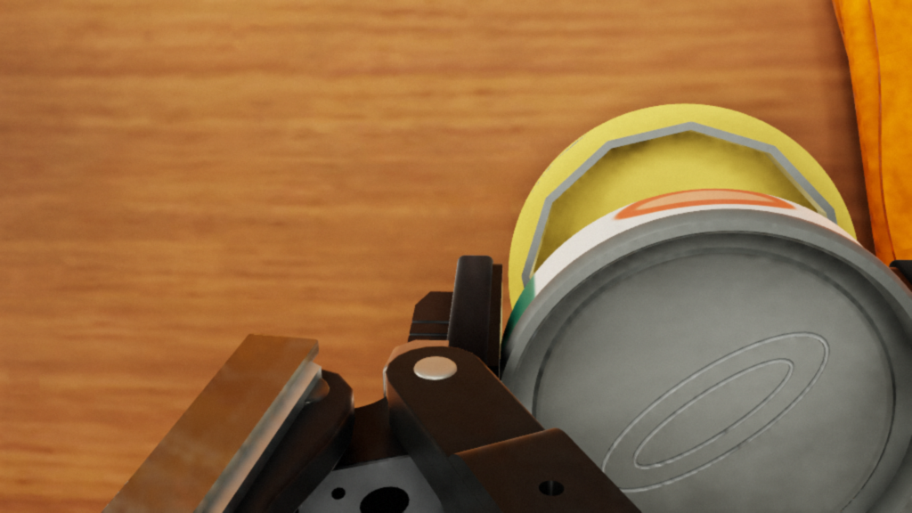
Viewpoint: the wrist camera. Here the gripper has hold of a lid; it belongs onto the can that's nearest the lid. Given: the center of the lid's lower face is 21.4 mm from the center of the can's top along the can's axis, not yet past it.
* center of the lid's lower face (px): [700, 383]
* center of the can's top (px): [682, 284]
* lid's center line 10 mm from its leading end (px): [711, 416]
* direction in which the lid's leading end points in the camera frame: [0.06, -0.35, 0.93]
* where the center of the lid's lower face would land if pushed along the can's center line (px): [691, 355]
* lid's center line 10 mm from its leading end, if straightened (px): [705, 399]
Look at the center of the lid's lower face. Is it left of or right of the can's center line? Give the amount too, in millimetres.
right, 1.8 mm
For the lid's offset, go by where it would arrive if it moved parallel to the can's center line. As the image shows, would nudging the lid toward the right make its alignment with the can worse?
Yes
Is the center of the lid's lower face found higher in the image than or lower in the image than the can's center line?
lower
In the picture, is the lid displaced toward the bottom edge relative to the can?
Yes
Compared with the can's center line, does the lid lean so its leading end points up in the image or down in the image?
up
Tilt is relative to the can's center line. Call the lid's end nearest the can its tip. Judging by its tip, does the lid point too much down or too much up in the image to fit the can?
up
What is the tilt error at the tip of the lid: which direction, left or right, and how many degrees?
Left, 6°
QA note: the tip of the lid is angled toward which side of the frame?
Left
